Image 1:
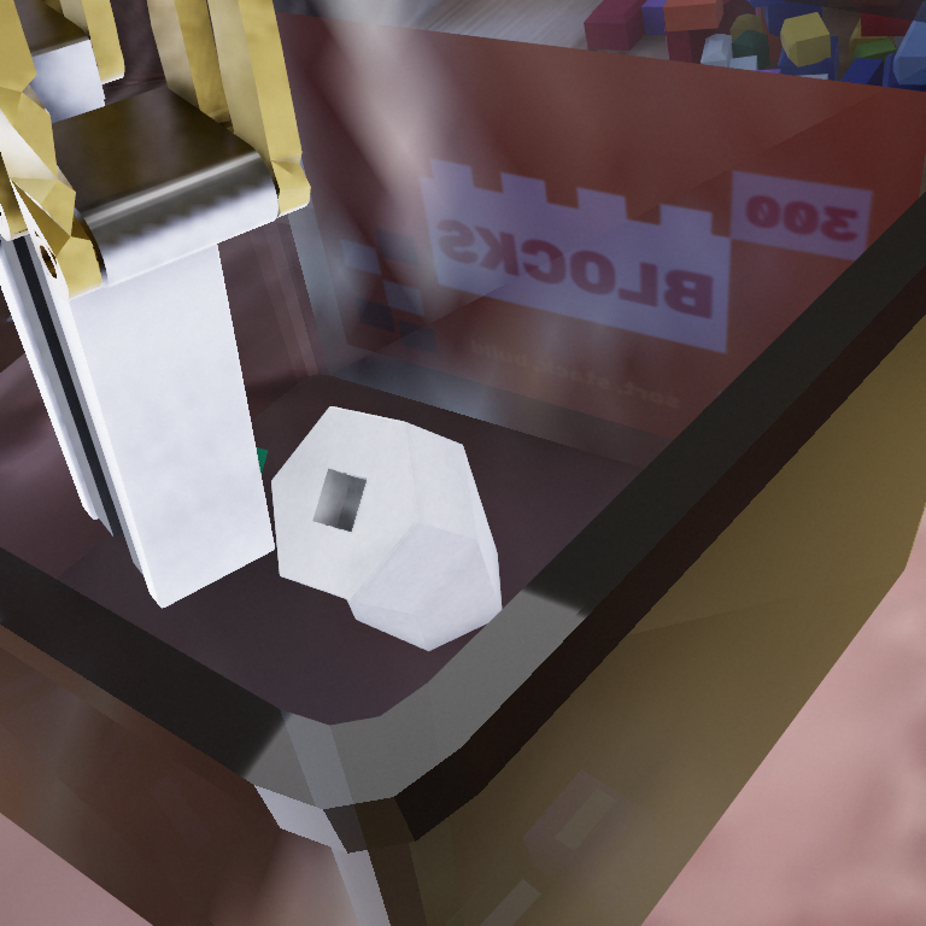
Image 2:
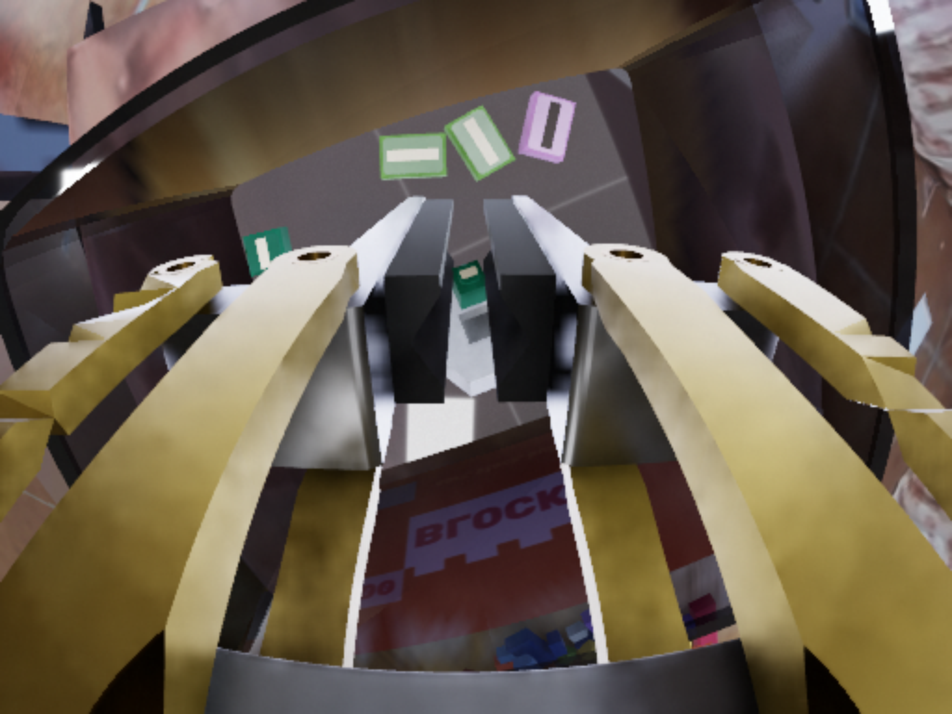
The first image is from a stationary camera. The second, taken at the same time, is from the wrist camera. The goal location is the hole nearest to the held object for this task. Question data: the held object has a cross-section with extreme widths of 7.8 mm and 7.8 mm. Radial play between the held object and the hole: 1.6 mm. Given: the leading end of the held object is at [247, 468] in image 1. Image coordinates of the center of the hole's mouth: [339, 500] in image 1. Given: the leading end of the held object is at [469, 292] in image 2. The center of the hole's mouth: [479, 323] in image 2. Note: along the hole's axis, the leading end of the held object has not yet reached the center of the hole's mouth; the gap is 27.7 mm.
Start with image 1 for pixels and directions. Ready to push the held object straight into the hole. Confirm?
Not yet. Move the held object 2.8 mm further from the camera. Then guide it straight in.
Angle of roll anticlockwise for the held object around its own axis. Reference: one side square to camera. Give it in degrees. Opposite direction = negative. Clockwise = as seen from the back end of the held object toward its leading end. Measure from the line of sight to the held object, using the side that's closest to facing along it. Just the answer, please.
1
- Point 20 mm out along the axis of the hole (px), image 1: [267, 478]
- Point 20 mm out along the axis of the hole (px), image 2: [478, 298]
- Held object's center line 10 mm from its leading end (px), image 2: [468, 275]
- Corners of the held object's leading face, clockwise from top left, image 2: [450, 285], [477, 276], [488, 300], [461, 310]
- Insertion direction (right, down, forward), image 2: [0.02, 0.29, 0.96]
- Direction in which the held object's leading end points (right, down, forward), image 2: [0.00, 0.31, 0.95]
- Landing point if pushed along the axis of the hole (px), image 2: [471, 328]
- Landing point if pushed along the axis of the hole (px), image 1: [350, 499]
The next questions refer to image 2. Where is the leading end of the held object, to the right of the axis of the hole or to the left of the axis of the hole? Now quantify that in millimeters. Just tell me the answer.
Left, 2.5 mm
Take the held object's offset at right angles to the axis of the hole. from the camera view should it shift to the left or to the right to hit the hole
to the right
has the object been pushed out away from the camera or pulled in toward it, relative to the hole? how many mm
pulled in toward the camera, 1.5 mm
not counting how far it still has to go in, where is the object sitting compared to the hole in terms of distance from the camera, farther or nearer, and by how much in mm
nearer, 1.5 mm
